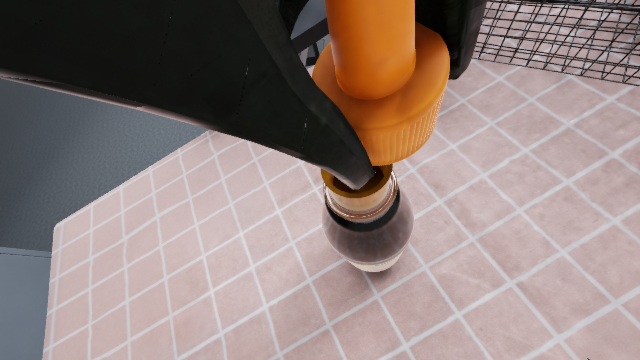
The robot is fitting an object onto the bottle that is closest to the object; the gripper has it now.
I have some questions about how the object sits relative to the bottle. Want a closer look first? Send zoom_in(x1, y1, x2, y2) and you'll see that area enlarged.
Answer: zoom_in(230, 0, 520, 290)
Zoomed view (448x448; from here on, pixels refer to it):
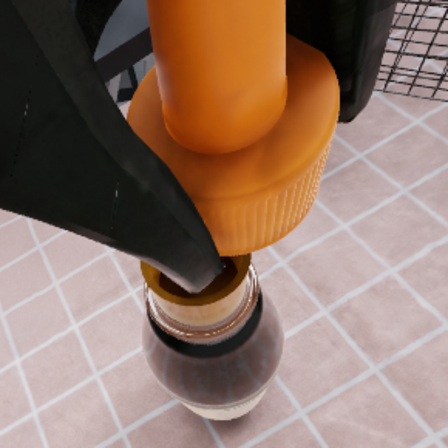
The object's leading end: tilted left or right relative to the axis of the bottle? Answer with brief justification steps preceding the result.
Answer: Leading end at (229, 179)
30 mm back along its center line: (211, 39)
If it were straight, that would be at (227, 10)
The difference has a component of 19.3 px left
At about 9.14 px/mm, that's 19.3 / 9.14 = 2.1 mm
Its tail end leans asin(2.1 / 30) = 4° that way, so its leading end points right
Final answer: right
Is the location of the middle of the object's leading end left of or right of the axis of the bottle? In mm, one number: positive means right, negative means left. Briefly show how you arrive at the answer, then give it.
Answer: Leading end at (229, 179), bottle at (193, 254)
Gap along the axis ≈ 16.1 mm
Pushed straight on, it lands at (229, 225)
Its miss has a component of 39.1 px right
Scale that way ≈ 4.45 px/mm
Offset = 39.1 / 4.45 = 8.8 mm
Final answer: 8.8
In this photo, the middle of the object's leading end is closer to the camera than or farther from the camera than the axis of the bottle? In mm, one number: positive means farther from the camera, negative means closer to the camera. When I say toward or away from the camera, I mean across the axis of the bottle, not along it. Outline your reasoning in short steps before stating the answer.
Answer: Leading end at (229, 179), bottle at (193, 254)
Gap along the axis ≈ 16.1 mm
Pushed straight on, it lands at (229, 225)
Its miss has a component of 24.3 px farther from the camera
Scale that way ≈ 3.77 px/mm
Offset = 24.3 / 3.77 = 6.4 mm
Final answer: 6.4
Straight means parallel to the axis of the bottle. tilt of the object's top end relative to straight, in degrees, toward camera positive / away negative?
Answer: +8°
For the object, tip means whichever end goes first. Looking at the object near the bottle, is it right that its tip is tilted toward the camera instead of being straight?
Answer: No
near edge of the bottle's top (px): (197, 306)
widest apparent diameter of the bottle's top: 112 px
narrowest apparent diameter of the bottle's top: 97 px
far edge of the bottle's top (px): (190, 208)
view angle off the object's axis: 31 deg
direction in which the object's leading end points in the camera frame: [0.30, 0.28, 0.91]
